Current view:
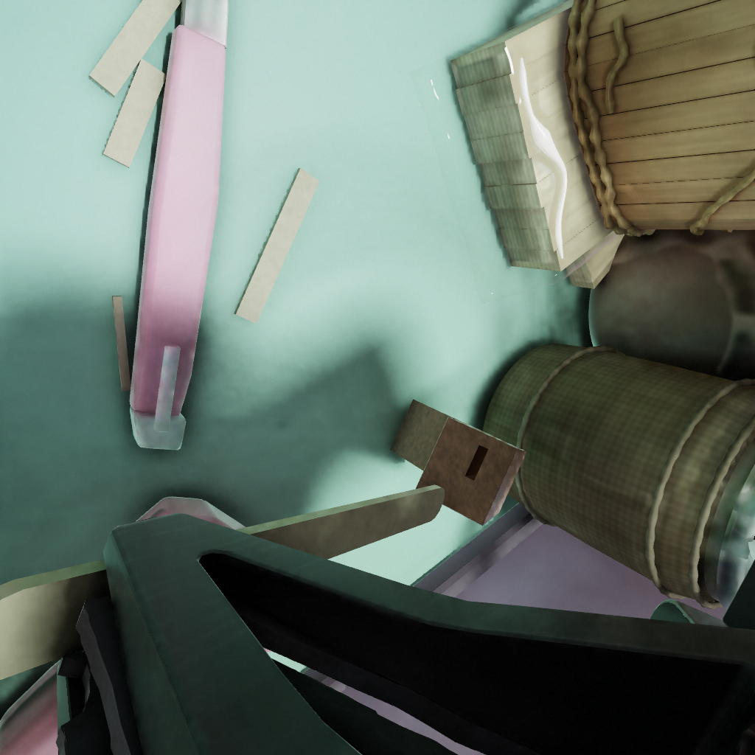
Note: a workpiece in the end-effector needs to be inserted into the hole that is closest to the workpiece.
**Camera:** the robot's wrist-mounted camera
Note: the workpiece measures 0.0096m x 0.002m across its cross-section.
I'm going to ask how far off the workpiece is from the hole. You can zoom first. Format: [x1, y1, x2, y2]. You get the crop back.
[380, 440, 530, 590]
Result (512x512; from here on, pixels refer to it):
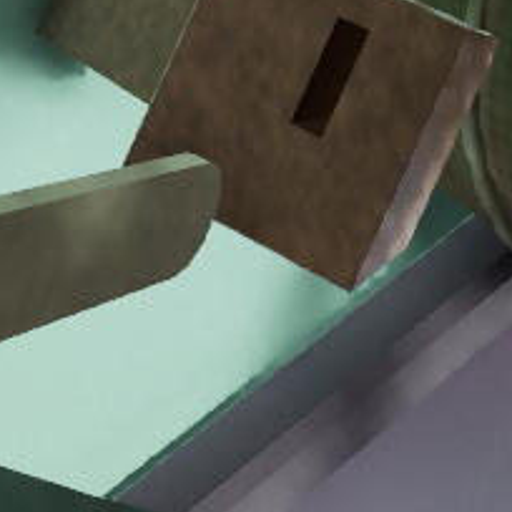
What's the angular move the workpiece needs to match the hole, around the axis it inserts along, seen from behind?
5.1 degrees clockwise
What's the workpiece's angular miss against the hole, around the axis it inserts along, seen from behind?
5.1 degrees counterclockwise
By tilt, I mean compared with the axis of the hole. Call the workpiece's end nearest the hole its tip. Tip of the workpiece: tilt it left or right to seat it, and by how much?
Left by 10.9°
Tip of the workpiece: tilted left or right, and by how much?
Right by 10.9°
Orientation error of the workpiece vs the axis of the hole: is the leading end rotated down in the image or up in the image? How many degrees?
Up, 3.2°
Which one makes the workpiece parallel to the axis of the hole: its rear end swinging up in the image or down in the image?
Up
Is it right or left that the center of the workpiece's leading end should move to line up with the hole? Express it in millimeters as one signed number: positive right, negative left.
7.2
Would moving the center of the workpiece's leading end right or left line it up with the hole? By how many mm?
Right, 7.2 mm
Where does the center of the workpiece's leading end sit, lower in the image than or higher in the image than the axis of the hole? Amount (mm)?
Lower, 10.4 mm
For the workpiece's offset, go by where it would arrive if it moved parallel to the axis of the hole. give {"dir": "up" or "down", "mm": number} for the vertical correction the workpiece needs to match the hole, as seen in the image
{"dir": "up", "mm": 10.4}
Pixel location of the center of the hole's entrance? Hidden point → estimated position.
[329, 77]
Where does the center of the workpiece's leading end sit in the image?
[205, 207]
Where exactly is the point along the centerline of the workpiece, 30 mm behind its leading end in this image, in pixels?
[27, 261]
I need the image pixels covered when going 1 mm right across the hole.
11.0
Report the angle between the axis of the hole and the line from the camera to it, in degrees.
8.4°
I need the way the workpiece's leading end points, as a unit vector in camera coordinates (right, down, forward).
[0.50, 0.09, 0.86]
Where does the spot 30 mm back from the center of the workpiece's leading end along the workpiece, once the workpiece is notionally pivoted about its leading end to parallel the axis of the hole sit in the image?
[107, 238]
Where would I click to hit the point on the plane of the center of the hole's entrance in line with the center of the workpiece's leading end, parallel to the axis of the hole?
[255, 192]
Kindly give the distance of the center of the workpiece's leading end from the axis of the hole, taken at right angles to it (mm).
12.6 mm
